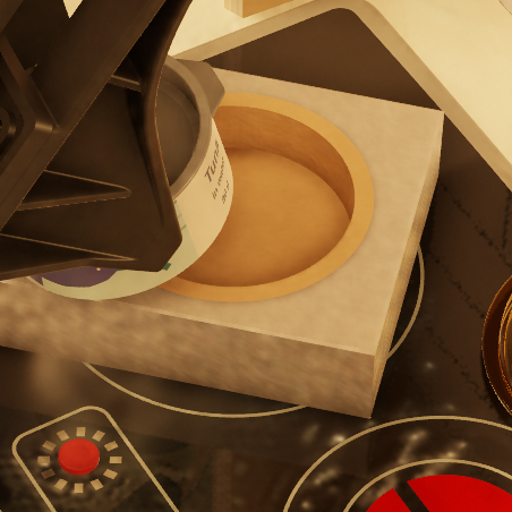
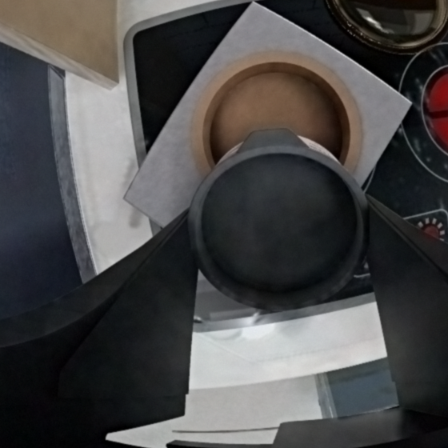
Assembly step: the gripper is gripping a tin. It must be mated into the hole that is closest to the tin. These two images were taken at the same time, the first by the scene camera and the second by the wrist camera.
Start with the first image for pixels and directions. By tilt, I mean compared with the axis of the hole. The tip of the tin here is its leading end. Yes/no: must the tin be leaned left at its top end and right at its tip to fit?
no

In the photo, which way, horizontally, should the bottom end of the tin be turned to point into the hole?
Left

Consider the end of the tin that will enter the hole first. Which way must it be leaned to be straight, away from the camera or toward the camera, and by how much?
Toward the camera, 4°

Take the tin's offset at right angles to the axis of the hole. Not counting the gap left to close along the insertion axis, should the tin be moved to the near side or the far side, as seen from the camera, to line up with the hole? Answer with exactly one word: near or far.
far

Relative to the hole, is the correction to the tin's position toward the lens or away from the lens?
Away from the lens

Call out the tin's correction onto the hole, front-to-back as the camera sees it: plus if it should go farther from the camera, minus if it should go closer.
+11.4 mm

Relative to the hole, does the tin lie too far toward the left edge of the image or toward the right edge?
It lies too far toward the left edge.
